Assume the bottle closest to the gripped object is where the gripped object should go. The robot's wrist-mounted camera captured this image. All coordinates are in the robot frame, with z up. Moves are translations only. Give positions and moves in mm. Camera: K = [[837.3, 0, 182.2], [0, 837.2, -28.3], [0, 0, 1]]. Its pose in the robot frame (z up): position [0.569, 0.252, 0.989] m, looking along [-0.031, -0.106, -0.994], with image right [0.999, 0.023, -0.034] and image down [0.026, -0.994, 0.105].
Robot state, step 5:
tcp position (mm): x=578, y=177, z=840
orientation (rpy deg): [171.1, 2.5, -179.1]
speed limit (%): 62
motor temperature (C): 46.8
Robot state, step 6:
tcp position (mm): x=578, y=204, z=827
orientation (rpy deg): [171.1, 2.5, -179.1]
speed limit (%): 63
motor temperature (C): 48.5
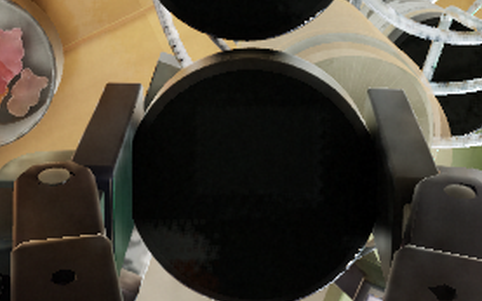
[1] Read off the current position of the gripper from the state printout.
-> x=578, y=204, z=827
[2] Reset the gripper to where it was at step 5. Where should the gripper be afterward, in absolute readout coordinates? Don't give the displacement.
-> x=578, y=177, z=840
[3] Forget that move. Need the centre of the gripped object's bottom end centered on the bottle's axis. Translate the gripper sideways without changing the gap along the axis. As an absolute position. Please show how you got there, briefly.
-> Now at x=578, y=204, z=827
Move by x=21, y=0, z=0
x: 578 + 21 = 599
y: 204 + 0 = 204
z: 827 + 0 = 827
Answer: x=599, y=204, z=827
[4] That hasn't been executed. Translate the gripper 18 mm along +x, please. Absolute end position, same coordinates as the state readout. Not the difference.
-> x=596, y=204, z=827
